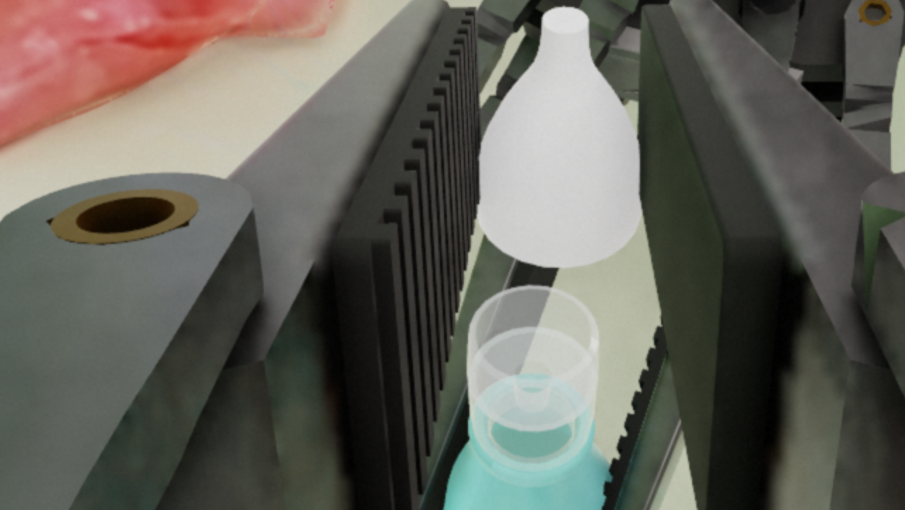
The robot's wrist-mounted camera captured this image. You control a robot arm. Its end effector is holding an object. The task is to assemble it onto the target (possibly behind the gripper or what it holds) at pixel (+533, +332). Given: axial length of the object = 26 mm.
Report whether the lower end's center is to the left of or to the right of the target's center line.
right
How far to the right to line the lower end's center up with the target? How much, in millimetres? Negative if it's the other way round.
-2.9
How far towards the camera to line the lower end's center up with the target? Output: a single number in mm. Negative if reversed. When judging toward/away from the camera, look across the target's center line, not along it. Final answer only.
-7.3
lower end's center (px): [558, 207]
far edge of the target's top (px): [534, 283]
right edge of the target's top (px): [599, 334]
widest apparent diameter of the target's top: 131 px
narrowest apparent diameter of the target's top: 102 px
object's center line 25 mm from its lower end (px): [565, 28]
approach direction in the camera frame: [0.00, 0.68, 0.74]
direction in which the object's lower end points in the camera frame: [0.00, 0.67, 0.74]
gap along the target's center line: 32.8 mm
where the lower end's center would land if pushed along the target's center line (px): [553, 373]
